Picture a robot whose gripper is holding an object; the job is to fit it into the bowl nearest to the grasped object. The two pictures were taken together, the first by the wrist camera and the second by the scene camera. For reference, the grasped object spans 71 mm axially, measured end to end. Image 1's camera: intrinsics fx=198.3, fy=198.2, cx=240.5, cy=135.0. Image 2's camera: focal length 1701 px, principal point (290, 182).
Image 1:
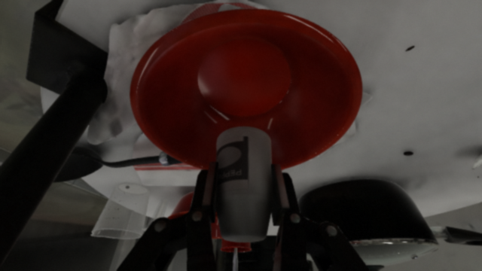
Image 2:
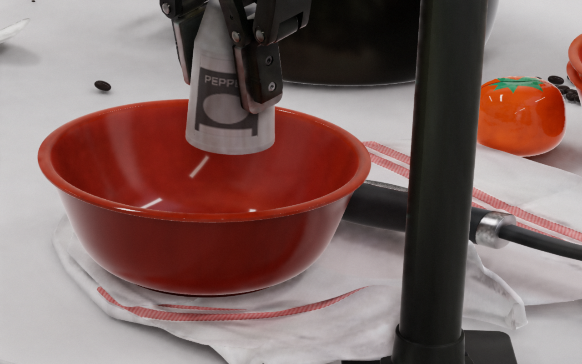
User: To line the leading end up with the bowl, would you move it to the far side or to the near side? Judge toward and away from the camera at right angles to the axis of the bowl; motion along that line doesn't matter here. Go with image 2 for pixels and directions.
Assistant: Near side

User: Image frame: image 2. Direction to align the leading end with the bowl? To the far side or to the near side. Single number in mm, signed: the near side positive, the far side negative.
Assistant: 9.6

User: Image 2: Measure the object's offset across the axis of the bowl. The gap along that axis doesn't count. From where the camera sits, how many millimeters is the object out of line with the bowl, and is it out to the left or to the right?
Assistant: 12.0 mm, to the right

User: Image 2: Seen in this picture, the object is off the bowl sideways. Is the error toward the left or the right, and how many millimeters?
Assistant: Toward the right, 12.0 mm

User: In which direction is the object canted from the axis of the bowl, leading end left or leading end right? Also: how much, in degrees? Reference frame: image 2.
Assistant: Left, 1°
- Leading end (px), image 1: (243, 143)
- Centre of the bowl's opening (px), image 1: (245, 127)
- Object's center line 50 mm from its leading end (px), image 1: (243, 204)
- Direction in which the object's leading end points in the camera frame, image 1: [0.01, -0.80, 0.60]
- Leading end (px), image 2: (230, 138)
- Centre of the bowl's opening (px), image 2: (205, 152)
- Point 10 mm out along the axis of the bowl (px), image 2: (205, 133)
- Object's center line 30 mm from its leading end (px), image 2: (232, 81)
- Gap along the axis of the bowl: 3.9 mm
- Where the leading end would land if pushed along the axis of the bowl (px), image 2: (229, 146)
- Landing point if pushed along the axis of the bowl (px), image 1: (243, 139)

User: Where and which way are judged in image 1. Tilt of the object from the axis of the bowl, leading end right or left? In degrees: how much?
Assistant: Right, 1°

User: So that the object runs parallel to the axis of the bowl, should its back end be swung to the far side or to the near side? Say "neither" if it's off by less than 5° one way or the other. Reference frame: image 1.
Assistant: neither

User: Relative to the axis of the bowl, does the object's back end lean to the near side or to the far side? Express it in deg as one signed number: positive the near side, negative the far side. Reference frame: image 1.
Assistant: -1
